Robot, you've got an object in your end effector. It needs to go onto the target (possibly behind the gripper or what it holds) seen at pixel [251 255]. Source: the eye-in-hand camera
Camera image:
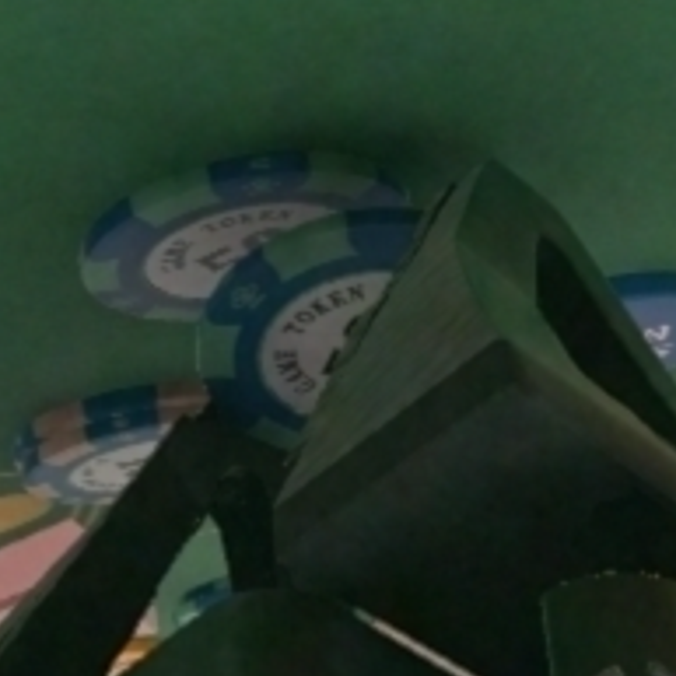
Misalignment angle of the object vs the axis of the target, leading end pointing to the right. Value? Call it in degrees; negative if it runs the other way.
3

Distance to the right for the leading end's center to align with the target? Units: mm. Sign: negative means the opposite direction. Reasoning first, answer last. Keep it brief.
Leading end at [368, 331], target at [251, 255]
Gap along the axis ≈ 12.8 mm
Pushed straight on, it lands at [345, 233]
Its miss has a component of 96.9 px to the right
Scale that way ≈ 8.42 px/mm
Offset = 96.9 / 8.42 = 11.5 mm
Answer: -11.5

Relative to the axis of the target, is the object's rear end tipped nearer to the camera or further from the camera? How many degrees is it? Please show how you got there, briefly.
If it were straight, the object would be seen about 70° from end-on
It's seen about 48° from end-on
Its rear end leans 70 - 48 = 22° nearer to the camera, so its leading end points further from the camera
Answer: 22 degrees nearer

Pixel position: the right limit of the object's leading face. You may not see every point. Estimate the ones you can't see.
[537, 301]

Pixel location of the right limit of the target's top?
[415, 220]

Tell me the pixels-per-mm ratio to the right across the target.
8.4

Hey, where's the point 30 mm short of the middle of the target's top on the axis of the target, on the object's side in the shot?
[301, 495]

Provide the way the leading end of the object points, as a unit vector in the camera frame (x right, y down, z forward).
[-0.15, -0.72, 0.68]

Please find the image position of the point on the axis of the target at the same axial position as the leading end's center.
[271, 354]
